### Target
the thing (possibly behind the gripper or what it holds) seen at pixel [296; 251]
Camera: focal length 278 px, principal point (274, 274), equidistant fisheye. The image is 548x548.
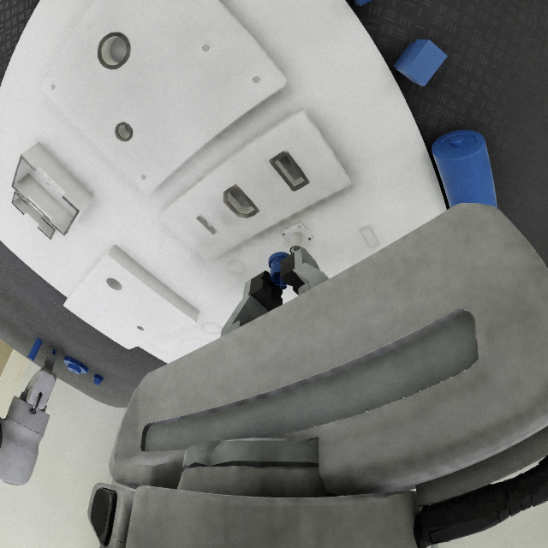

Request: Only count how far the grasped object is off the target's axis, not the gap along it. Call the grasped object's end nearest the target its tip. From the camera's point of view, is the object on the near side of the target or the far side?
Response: The near side.
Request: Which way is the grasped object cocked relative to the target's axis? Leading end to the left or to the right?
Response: left
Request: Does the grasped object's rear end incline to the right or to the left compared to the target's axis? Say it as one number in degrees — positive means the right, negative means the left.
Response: +9.1
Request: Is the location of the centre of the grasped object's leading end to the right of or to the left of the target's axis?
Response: left
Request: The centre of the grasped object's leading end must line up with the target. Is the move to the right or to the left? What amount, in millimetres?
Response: right, 9.7 mm
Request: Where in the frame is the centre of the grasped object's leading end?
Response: (280, 260)
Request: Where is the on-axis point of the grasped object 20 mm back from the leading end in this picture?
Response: (283, 284)
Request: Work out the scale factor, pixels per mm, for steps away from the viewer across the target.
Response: 1.2
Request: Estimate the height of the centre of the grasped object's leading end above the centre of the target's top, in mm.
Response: 10.7 mm
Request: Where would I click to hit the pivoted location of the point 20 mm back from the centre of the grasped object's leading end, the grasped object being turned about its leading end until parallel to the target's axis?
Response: (277, 284)
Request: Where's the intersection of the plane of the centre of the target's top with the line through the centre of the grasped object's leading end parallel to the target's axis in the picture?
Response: (281, 248)
